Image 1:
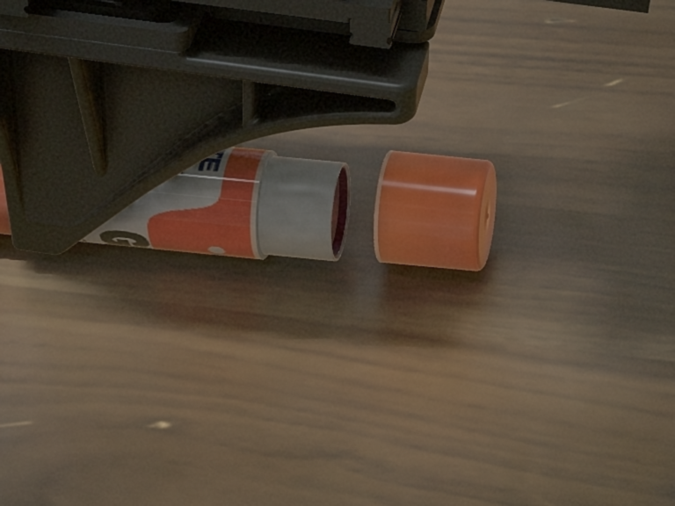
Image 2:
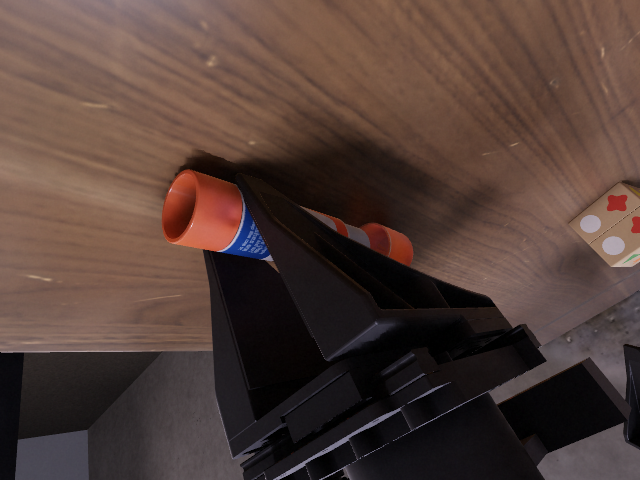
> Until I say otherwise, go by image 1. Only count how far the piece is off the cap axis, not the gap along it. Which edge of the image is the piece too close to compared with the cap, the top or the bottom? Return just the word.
bottom
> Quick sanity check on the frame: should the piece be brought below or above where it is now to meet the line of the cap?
Above
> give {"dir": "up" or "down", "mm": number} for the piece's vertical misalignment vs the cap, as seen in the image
{"dir": "down", "mm": 2}
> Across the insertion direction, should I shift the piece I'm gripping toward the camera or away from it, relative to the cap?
I should shift it away from the camera.
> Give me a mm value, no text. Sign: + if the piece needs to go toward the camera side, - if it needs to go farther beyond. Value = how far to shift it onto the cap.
-4
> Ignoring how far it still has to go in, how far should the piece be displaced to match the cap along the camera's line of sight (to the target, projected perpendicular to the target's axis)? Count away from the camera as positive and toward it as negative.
+4 mm
